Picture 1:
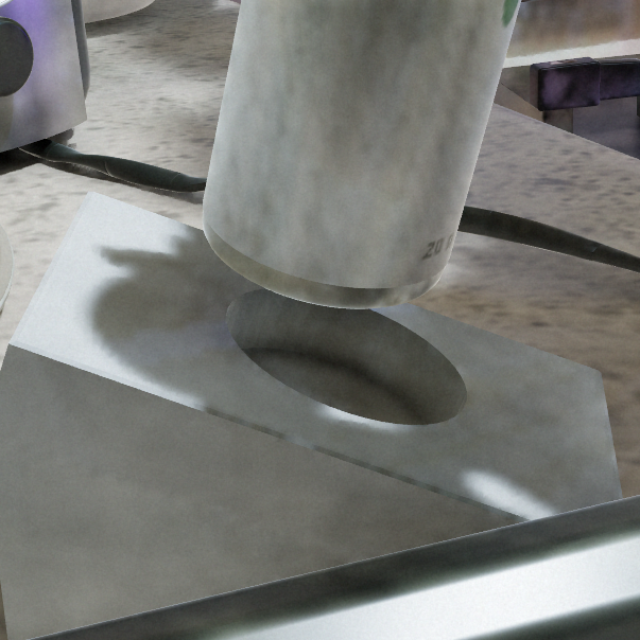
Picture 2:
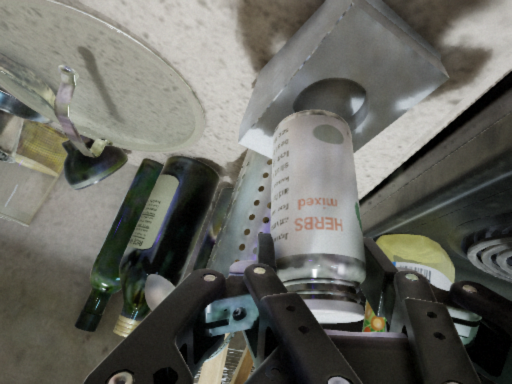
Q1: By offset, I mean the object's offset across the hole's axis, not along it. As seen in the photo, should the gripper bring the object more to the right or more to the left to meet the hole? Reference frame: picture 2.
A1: It should bring it more to the right.
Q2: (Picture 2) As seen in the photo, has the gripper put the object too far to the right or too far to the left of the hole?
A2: It has put it too far to the left.
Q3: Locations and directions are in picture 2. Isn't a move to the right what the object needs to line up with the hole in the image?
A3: Yes
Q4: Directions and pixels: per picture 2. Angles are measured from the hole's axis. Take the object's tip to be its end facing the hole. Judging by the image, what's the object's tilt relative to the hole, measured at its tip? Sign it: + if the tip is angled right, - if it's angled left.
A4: 2°
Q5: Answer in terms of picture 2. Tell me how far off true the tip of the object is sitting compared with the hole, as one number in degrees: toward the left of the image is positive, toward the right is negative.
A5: -2°
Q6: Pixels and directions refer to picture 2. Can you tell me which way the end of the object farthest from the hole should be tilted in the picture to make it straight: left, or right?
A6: Right
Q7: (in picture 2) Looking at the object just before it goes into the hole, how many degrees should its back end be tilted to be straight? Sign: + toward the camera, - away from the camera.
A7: +9°
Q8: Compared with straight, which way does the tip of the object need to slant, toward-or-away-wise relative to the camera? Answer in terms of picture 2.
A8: Away from the camera
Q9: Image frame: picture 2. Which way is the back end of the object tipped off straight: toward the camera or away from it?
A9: The back end is tipped away from the camera.
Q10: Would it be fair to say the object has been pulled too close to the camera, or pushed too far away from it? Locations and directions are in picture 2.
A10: pushed
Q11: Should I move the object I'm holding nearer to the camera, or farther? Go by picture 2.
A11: I should move it nearer.
